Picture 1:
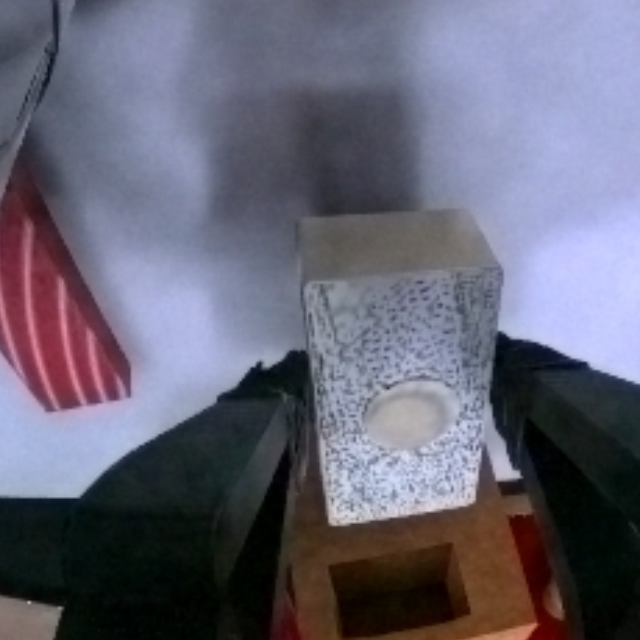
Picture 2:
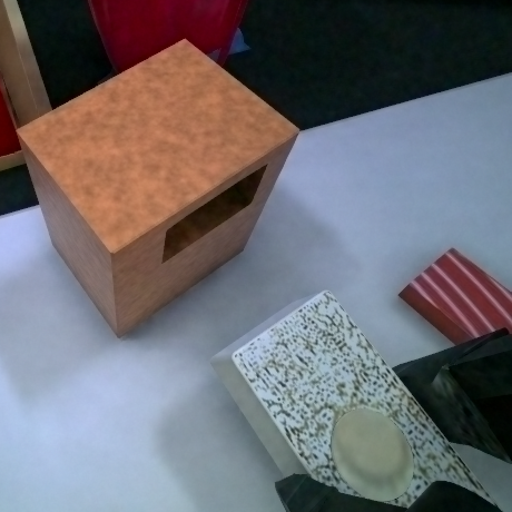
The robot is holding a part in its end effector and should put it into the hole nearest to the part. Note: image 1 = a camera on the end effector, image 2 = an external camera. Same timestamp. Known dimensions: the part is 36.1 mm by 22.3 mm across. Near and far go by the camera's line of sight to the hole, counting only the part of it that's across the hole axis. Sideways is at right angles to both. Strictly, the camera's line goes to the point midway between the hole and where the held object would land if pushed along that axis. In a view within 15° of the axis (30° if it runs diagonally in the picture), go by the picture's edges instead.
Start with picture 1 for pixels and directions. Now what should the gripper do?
Tilt the part's rear end 12° toward the viewer, pivoting on its leading end. Move the part 19.9 mm toward the viewer. Then push it straight in.

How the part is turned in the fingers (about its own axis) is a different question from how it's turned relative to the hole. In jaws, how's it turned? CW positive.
-6°

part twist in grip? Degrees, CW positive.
-6°

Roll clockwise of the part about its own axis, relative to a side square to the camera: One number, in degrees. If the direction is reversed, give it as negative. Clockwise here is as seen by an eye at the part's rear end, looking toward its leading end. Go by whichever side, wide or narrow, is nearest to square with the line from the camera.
-10

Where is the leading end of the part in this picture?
[394, 482]

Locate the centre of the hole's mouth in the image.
[397, 591]

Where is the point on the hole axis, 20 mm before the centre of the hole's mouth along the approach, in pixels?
[397, 569]

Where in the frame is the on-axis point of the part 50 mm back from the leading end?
[394, 332]

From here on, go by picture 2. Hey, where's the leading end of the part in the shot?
[265, 325]

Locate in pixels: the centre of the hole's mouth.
[213, 215]

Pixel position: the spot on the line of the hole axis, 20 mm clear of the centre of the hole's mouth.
[262, 266]

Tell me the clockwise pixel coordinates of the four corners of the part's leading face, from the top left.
[207, 359], [294, 300], [328, 287], [229, 355]

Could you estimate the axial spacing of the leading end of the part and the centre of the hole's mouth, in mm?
30.6 mm

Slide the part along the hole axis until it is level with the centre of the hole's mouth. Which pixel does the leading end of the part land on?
[197, 249]

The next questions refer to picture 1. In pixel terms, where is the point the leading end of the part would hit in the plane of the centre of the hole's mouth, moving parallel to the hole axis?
[395, 527]

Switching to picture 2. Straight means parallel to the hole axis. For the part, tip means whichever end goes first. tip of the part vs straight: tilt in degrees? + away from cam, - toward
-9°

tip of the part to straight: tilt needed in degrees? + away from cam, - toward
+9°
